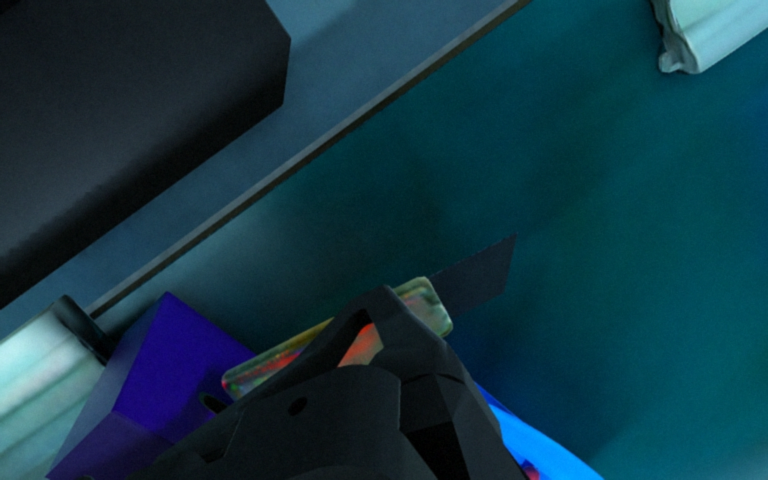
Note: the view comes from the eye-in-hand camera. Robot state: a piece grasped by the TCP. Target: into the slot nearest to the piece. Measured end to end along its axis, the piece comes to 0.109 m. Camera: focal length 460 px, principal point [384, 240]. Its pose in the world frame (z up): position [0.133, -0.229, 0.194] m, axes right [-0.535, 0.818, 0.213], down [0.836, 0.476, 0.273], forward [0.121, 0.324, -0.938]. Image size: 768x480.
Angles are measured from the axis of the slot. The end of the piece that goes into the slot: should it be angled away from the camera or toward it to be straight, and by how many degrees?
Toward the camera, 3°
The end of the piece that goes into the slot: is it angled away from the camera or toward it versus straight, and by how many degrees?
Away from the camera, 3°
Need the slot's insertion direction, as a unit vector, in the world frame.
[0.97, -0.24, 0.00]
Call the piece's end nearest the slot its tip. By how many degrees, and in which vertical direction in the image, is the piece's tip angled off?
17° up
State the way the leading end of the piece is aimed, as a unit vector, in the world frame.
[0.87, -0.48, -0.15]
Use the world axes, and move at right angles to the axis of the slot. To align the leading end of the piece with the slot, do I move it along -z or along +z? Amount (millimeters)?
+z, 1.7 mm
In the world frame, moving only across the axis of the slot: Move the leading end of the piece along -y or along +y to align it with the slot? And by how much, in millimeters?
+y, 2.1 mm
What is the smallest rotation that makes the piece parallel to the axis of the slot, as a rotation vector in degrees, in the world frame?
[-2, -9, 15]
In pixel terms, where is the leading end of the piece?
[239, 400]
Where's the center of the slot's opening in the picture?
[233, 417]
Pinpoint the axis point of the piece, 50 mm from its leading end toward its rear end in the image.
[367, 337]
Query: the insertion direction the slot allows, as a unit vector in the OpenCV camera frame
[-0.72, 0.70, 0.04]
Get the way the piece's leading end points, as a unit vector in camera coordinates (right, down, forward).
[-0.89, 0.46, 0.10]
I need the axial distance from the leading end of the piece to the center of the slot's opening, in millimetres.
5.1 mm
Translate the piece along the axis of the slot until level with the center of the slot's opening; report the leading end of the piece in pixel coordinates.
[229, 410]
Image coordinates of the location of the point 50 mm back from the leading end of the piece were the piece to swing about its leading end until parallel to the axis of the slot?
[342, 300]
